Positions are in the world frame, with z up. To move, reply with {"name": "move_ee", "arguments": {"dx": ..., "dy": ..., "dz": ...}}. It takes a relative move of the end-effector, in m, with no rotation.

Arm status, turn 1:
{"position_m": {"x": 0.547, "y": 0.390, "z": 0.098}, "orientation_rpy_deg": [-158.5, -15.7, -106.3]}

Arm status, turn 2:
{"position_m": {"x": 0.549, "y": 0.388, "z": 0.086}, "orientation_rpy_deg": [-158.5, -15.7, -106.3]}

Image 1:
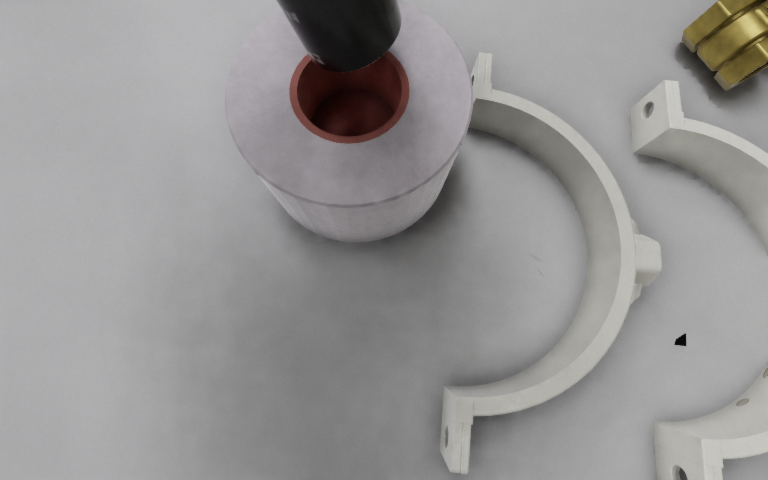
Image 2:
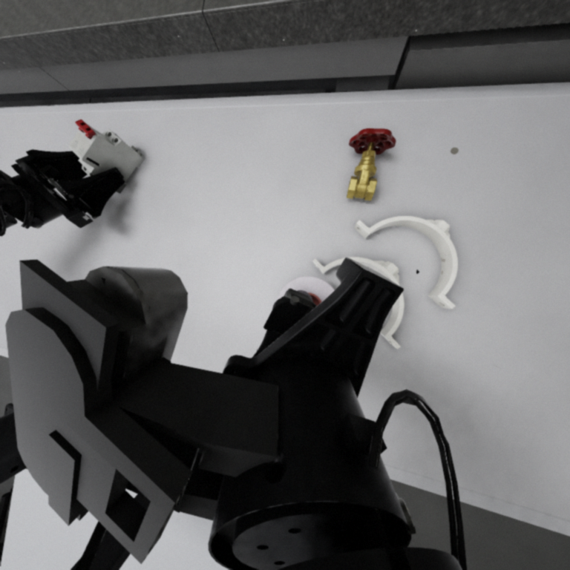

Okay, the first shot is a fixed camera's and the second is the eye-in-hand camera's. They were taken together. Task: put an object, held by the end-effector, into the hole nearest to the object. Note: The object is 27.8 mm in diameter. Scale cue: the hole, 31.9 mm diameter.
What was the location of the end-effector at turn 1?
{"x": 0.547, "y": 0.390, "z": 0.098}
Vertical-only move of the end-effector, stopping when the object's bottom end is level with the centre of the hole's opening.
{"name": "move_ee", "arguments": {"dx": 0.000, "dy": 0.000, "dz": -0.011}}
